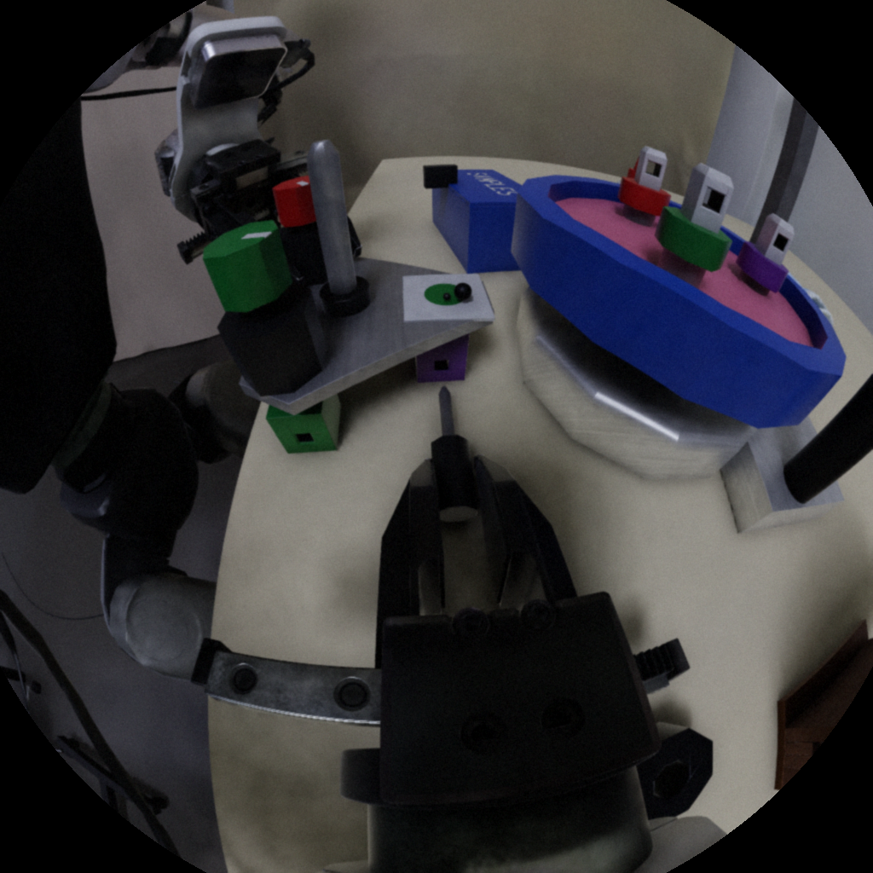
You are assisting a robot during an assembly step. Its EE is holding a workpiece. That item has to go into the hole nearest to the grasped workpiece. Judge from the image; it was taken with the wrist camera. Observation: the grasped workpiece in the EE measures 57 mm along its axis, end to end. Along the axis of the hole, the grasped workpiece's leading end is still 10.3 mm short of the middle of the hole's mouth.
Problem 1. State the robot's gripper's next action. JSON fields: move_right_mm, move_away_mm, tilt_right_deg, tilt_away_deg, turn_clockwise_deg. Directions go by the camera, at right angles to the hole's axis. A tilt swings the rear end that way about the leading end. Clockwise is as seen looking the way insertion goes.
{"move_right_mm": 0.3, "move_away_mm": -2.4, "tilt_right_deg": 1, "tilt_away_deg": 1, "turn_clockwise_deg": 0}

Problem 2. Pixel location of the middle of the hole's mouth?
[441, 366]

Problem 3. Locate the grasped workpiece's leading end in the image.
[443, 387]

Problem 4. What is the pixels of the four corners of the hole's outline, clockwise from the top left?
[434, 361], [448, 360], [448, 370], [434, 371]

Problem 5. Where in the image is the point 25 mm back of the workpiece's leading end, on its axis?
[448, 435]

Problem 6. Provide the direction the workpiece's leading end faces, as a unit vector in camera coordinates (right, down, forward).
[-0.06, -0.83, 0.56]

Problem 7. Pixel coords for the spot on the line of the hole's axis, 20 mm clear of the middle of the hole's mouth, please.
[446, 401]

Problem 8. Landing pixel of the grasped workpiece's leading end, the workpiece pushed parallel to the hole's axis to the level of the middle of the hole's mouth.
[441, 370]

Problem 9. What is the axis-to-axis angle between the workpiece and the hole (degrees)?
1.4 deg
